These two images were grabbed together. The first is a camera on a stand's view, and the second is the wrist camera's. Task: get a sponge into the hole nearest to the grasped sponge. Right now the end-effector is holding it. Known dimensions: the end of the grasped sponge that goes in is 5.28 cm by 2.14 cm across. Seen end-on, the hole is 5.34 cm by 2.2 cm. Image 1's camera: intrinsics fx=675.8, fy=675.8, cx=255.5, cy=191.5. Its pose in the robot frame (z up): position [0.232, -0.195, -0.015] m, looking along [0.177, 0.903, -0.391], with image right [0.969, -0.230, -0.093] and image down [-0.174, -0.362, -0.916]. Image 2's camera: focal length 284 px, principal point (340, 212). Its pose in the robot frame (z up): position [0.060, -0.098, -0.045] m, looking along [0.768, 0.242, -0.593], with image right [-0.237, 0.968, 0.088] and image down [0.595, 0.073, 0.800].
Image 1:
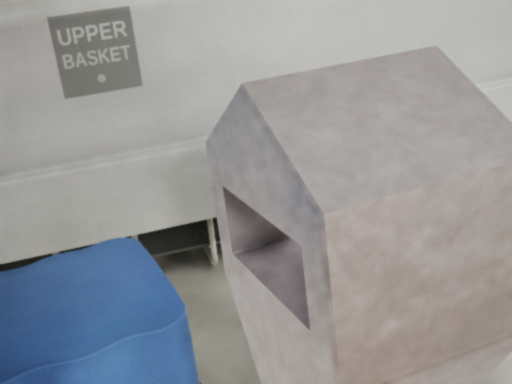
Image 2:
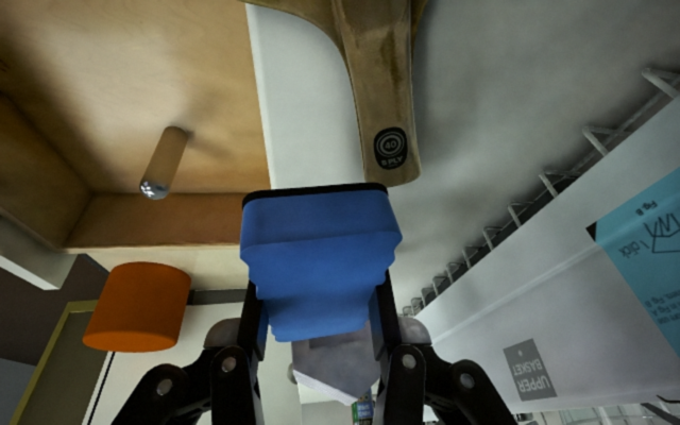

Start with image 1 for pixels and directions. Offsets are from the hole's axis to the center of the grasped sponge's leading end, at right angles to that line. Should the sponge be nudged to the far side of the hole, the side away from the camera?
Yes
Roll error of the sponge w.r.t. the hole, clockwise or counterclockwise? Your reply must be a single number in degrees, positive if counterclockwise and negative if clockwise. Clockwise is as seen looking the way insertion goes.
+0.3
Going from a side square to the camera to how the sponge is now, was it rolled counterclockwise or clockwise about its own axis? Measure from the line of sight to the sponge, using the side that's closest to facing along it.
clockwise
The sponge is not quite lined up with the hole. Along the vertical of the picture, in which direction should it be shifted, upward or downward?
Upward
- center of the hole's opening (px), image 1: (261, 250)
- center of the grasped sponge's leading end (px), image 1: (170, 309)
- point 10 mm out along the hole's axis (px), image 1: (226, 260)
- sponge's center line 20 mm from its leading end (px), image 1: (81, 339)
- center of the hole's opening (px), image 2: (345, 326)
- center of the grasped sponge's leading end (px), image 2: (319, 318)
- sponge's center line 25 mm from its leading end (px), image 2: (320, 303)
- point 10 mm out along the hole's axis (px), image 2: (346, 322)
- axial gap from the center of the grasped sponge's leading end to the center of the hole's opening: 30.2 mm
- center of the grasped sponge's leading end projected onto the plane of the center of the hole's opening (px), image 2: (318, 331)
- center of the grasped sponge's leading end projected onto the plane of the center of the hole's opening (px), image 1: (291, 273)
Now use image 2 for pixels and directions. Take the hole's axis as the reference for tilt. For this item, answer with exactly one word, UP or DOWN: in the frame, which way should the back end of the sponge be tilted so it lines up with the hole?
DOWN
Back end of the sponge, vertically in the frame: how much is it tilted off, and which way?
1.7°, up
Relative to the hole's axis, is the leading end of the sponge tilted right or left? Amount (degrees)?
0.9 deg right
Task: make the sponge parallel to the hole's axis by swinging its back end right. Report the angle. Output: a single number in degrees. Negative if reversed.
+0.9
